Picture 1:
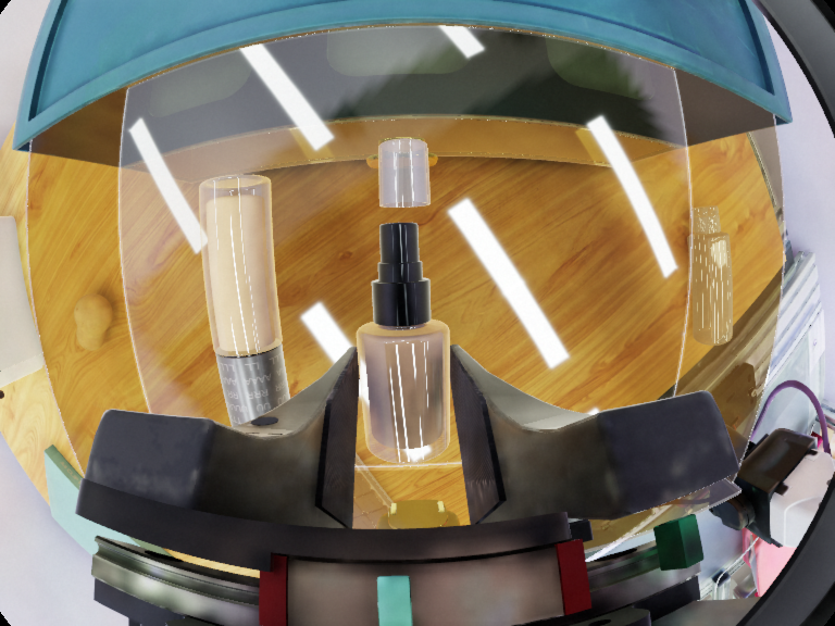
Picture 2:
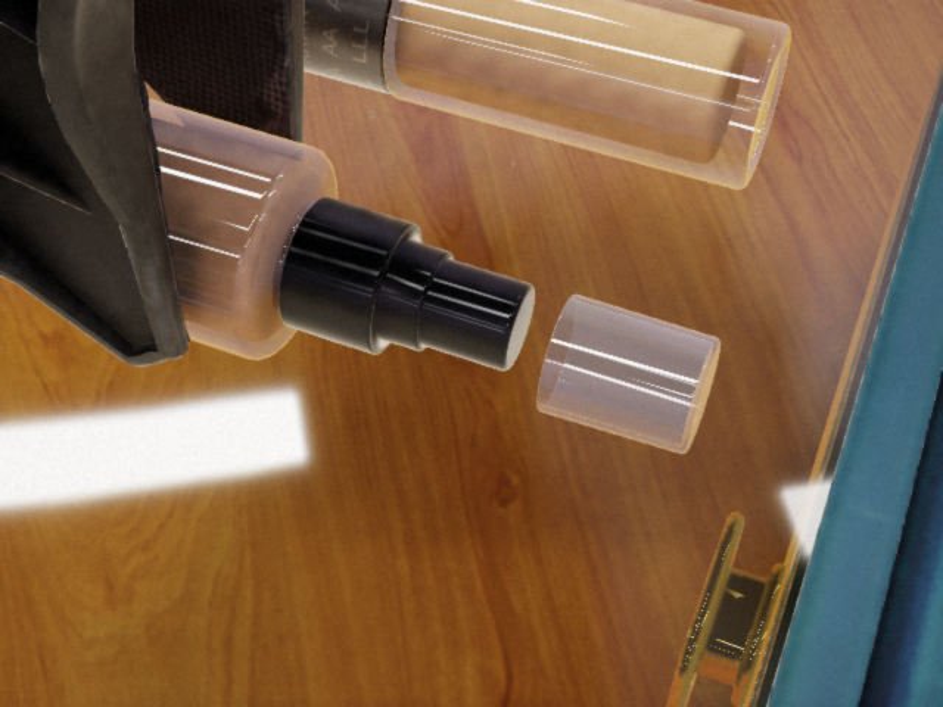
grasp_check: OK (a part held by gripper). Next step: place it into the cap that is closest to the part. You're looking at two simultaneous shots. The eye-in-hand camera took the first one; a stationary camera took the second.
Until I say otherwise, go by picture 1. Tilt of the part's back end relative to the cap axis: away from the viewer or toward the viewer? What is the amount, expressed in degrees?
toward, 1.0°
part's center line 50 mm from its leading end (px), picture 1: (403, 350)
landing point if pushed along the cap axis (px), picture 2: (563, 341)
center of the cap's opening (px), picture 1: (405, 204)
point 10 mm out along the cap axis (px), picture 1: (405, 230)
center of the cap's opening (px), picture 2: (557, 352)
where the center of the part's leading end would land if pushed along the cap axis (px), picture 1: (397, 205)
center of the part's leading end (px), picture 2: (520, 328)
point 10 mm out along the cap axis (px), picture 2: (498, 334)
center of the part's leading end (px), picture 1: (398, 223)
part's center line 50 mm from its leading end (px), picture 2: (240, 240)
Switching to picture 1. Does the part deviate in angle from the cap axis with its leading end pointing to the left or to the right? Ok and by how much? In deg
0.0°
